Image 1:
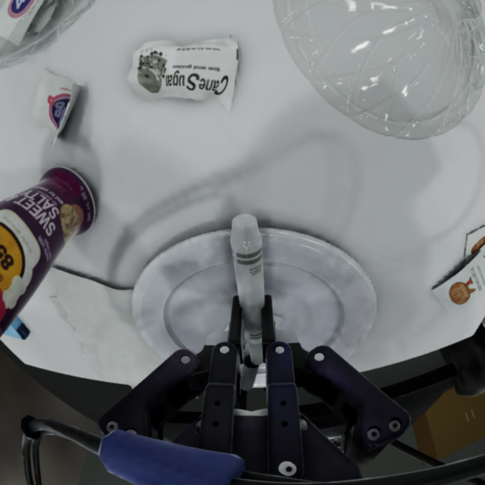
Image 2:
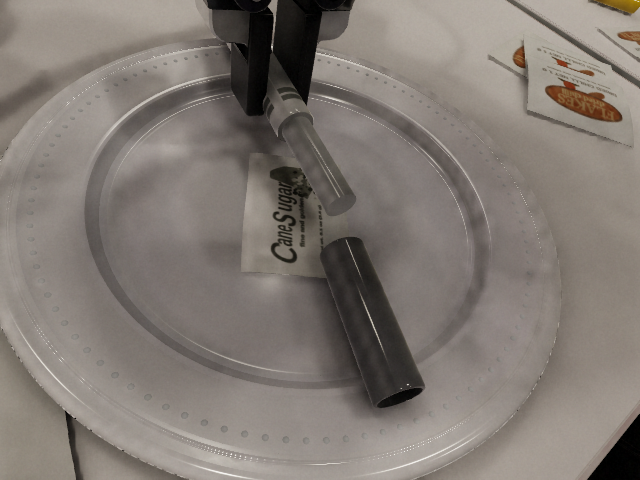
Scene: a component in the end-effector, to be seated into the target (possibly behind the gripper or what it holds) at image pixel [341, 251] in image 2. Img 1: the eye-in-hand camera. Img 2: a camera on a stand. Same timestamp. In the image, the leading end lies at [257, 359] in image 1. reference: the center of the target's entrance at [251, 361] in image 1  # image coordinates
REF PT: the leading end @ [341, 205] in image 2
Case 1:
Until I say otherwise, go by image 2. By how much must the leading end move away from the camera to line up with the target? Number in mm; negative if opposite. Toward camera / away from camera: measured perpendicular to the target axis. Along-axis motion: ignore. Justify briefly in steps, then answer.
Image 2: leading end at [341, 205], target at [341, 251]
Image 1: leading end at [257, 359], target at [251, 361]
Let g be the gap along the axis, d the offset away from image 2's camera, and s the offset to the right in image 2
s ≈ 5.3 mm
In image 2 it looks 13.6 mm out along the axis: 0.85 g - 0.53 d + 0.01 s = 13.6
In image 1 it looks 2.9 mm out along the axis: 0.54 g + 0.8 d - 0.24 s = 2.9
Solving: g = 13.5 mm, d = -3.9 mm
Final answer: +3.9

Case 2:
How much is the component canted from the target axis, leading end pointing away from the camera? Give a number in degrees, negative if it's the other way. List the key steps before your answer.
Leading end at [341, 205]
50 mm back along its center line: [280, 101]
If it were straight, that would be at [301, 111]
The difference has a component of 19.1 px towards the camera
At about 2.2 px/mm, that's 19.1 / 2.2 = 8.7 mm
Its back end leans asin(8.7 / 50) = 10° that way, so its leading end points away from the camera
Final answer: +10

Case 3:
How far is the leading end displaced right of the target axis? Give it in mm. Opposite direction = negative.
+5.3
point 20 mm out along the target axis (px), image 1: [254, 348]
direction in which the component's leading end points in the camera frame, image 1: [0.09, 0.80, 0.59]
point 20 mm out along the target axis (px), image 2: [323, 204]
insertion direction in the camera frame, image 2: [0.28, 0.77, -0.57]
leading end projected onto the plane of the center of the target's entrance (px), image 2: [355, 238]
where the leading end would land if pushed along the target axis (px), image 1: [255, 367]
